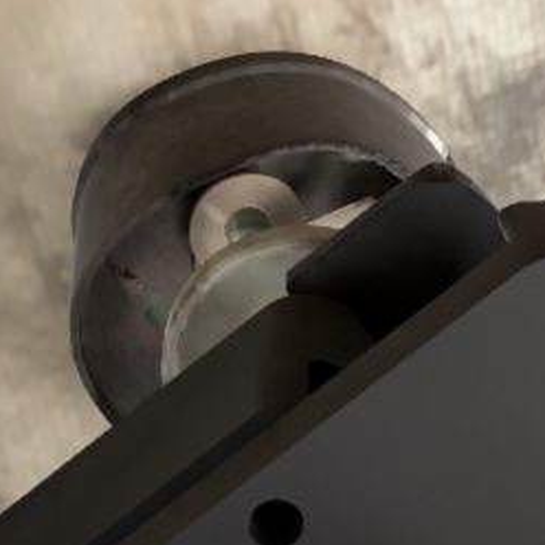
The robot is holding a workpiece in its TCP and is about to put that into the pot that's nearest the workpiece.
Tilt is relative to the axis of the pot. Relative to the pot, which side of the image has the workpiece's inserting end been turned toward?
Right
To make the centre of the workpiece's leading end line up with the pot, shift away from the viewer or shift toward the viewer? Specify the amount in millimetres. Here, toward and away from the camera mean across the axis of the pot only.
away, 9.0 mm
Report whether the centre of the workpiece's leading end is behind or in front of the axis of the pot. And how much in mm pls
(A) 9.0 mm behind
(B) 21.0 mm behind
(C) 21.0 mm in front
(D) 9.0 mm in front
D
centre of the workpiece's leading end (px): (300, 349)
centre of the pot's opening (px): (285, 336)
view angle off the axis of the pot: 31 deg
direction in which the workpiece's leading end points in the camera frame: [-0.13, -0.32, 0.94]
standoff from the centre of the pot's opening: 20.3 mm
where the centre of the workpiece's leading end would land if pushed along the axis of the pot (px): (276, 292)
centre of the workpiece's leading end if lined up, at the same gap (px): (309, 396)
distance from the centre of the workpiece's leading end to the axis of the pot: 9.1 mm
